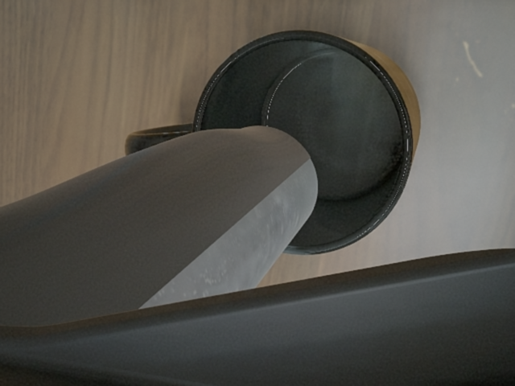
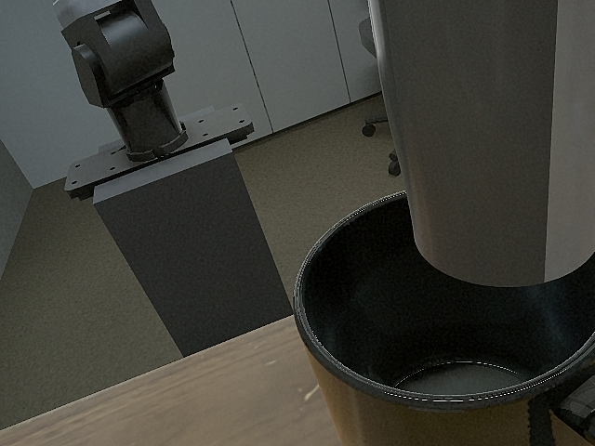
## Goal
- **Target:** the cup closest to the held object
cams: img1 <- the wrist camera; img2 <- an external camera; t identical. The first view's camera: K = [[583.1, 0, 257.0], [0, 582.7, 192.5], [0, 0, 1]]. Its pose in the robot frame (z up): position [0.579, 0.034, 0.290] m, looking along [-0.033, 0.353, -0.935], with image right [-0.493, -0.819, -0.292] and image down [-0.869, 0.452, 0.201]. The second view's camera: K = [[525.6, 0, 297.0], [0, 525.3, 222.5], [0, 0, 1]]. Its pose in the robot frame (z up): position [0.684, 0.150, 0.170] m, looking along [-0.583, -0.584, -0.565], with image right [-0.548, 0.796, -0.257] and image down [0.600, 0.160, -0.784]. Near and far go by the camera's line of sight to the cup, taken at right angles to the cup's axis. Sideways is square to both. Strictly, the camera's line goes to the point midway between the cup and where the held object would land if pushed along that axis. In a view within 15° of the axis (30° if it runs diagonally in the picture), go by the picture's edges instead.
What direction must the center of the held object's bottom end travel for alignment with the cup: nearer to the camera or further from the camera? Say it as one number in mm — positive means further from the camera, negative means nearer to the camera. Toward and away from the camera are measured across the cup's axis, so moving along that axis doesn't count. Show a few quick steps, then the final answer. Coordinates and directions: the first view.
The first view: leading end at [261, 183], cup at [295, 147]
The second view: leading end at [501, 230], cup at [442, 268]
Let g be the gap along the axis, d the offset away from the first view's camera, and s the offset downward in the first view
s ≈ 5.3 mm
In the first view it looks 18.4 mm out along the axis: 0.26 g + 0.96 d - 0.04 s = 18.4
In the second view it looks 8.3 mm out along the axis: 0.74 g - 0.29 d + 0.61 s = 8.3
Solving: g = 13.1 mm, d = 15.9 mm
Answer: -15.9
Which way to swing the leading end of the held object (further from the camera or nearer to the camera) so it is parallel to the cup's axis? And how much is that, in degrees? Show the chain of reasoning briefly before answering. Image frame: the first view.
If it were straight, the held object would be seen about 20° from end-on
It's seen about 21° from end-on
Its back end leans 21 - 20 = 1° further from the camera, so its leading end points nearer to the camera
Answer: further, 1 degree
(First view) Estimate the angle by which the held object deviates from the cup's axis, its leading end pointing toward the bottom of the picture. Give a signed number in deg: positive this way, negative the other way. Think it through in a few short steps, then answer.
Leading end at [261, 183]
50 mm back along its center line: [215, 218]
If it were straight, that would be at [215, 213]
The difference has a component of 4.4 px toward the bottom of the picture
At about 3.2 px/mm, that's 4.4 / 3.2 = 1.4 mm
Its back end leans asin(1.4 / 50) = 2° that way, so its leading end points toward the top of the picture
Answer: -2
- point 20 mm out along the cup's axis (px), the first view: [282, 154]
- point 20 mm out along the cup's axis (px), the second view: [435, 214]
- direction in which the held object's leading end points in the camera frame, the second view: [0.23, 0.80, 0.56]
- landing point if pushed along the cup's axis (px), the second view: [503, 267]
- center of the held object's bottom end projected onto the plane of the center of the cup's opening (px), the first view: [270, 177]
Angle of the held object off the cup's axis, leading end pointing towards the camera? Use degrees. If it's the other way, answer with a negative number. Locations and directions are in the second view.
1
